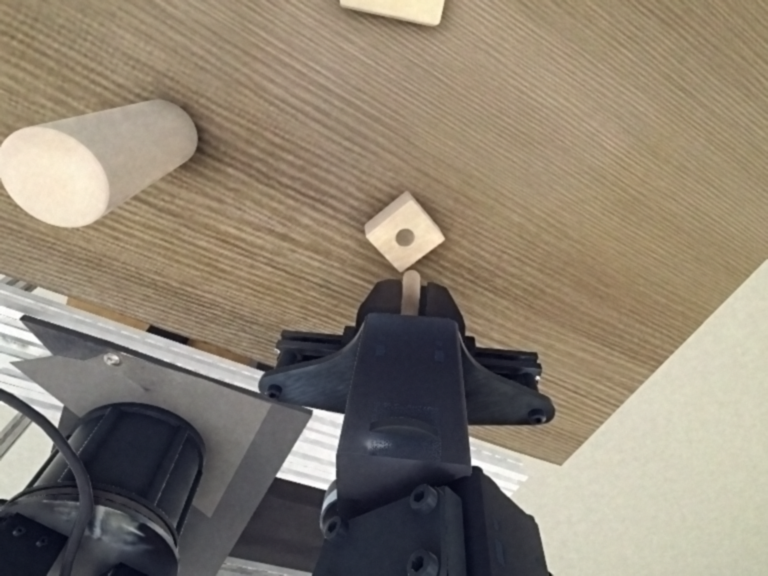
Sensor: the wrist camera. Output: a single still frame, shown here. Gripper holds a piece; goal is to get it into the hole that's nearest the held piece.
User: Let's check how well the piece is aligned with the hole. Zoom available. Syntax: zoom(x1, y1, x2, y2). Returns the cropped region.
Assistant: zoom(360, 220, 490, 350)
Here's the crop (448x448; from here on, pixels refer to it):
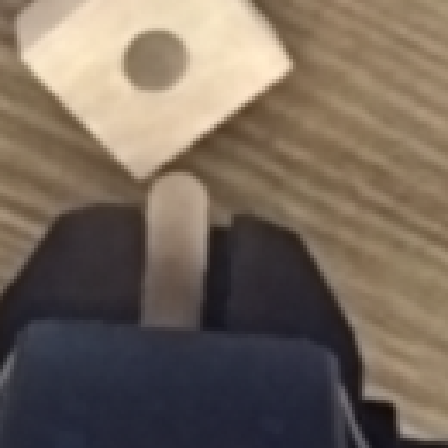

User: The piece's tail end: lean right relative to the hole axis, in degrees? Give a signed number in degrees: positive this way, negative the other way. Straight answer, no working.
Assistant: -11

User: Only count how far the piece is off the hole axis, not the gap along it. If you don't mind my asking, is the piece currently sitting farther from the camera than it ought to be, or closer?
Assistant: farther

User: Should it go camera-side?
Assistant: Yes.
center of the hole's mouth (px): (155, 62)
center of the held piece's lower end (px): (178, 195)
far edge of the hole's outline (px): (165, 90)
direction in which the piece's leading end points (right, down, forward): [0.09, -0.52, 0.85]
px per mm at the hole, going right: 6.7
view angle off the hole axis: 23°
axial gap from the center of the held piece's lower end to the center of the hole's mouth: 4.3 mm
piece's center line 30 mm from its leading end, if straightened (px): (210, 294)
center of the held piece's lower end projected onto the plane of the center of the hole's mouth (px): (174, 183)
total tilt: 11°
